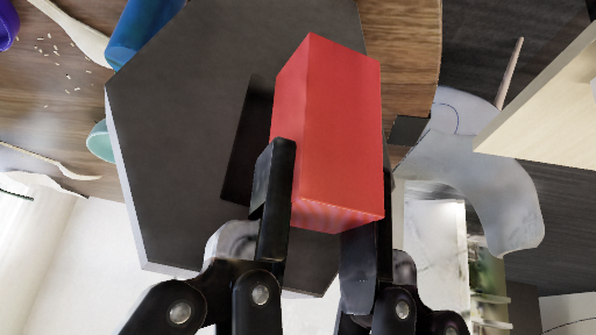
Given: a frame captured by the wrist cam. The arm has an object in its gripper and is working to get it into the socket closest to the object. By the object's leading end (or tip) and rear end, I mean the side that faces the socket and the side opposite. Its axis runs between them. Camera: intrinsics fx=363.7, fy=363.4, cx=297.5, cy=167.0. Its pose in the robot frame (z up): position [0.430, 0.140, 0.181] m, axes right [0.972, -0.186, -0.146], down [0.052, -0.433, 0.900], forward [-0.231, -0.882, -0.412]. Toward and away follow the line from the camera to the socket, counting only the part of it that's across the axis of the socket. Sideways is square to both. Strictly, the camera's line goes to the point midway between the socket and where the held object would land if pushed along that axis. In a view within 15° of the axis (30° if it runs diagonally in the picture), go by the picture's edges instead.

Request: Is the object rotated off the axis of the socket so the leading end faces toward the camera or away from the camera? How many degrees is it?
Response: Toward, 2 degrees
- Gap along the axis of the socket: 20 mm
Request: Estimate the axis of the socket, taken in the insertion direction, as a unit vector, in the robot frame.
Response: [-0.59, -0.81, 0.00]
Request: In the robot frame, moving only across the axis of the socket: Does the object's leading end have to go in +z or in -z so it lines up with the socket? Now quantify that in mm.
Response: -z, 10 mm
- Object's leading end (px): (303, 152)
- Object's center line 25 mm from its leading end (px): (338, 124)
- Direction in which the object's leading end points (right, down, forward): [-0.45, 0.33, 0.83]
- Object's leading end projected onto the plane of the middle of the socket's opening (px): (283, 168)
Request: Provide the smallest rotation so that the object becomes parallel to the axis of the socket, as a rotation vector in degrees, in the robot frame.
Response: [1, -1, 1]
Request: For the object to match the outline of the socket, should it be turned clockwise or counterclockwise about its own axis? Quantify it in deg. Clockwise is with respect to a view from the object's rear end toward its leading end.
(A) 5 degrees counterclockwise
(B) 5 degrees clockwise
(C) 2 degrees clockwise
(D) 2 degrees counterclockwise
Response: B
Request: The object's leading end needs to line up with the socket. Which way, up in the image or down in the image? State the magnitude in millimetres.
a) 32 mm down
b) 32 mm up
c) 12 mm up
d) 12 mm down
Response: c
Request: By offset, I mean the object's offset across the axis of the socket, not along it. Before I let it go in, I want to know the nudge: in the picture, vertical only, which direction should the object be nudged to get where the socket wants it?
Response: Up
